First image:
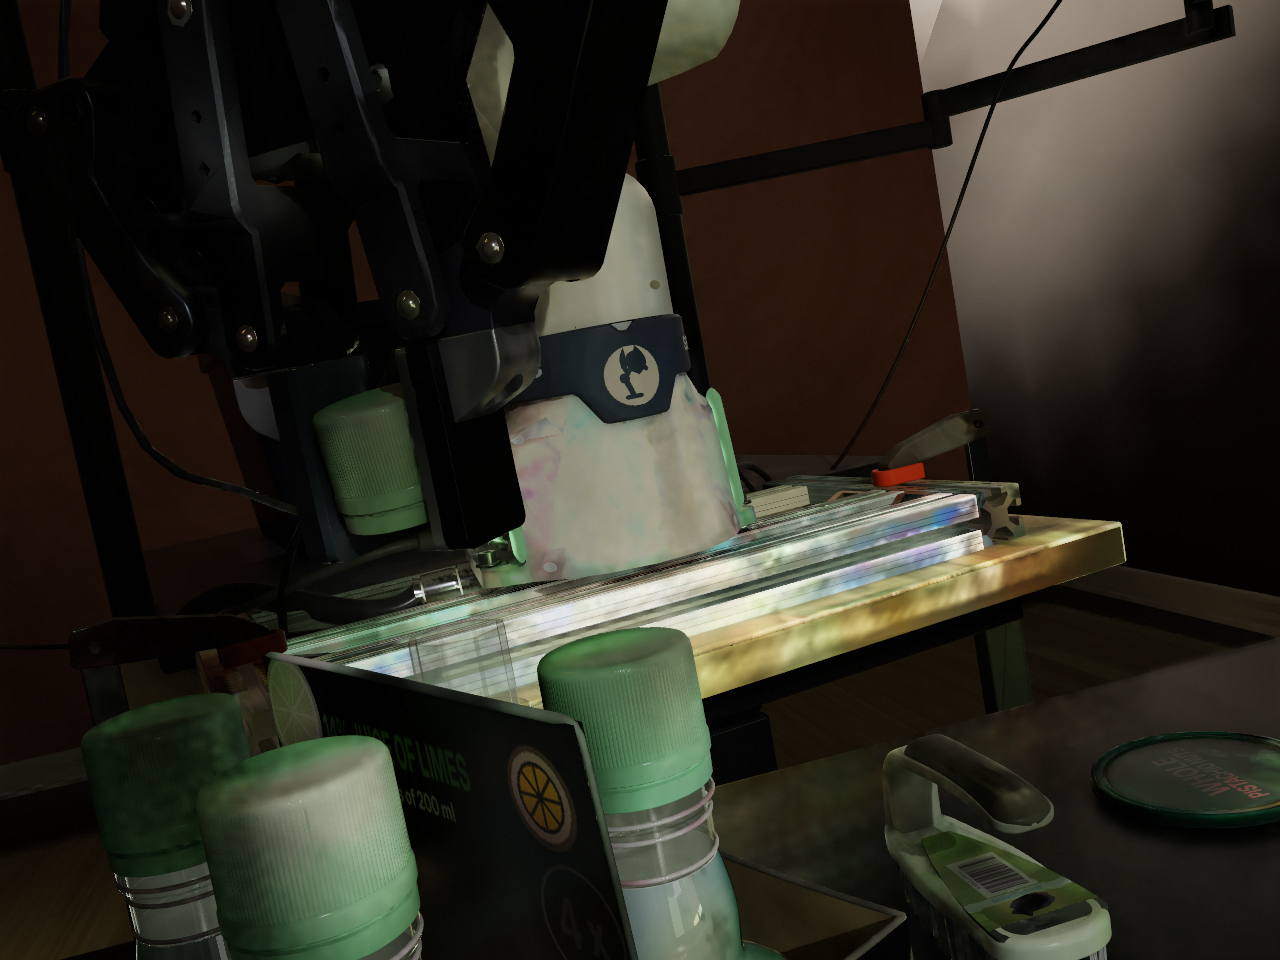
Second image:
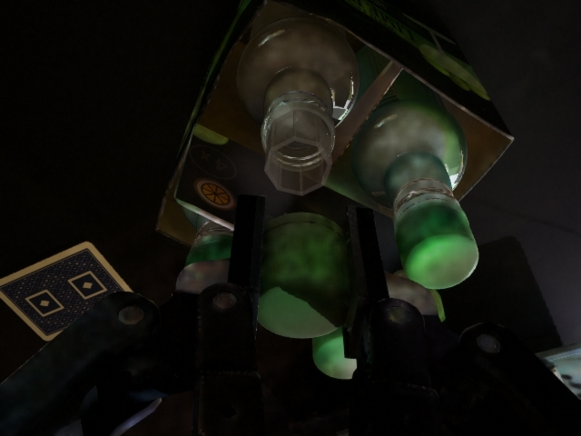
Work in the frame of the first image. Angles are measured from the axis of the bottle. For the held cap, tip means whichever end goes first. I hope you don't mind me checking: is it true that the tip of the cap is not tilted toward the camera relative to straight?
Yes
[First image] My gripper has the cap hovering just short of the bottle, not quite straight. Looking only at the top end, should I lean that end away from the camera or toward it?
Away from the camera.
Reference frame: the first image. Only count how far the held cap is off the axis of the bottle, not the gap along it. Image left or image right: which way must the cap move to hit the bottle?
Image right
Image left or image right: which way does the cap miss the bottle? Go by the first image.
Image left
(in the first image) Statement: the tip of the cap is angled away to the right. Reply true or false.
true
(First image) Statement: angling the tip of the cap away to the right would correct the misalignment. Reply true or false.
false
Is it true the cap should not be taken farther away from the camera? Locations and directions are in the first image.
No
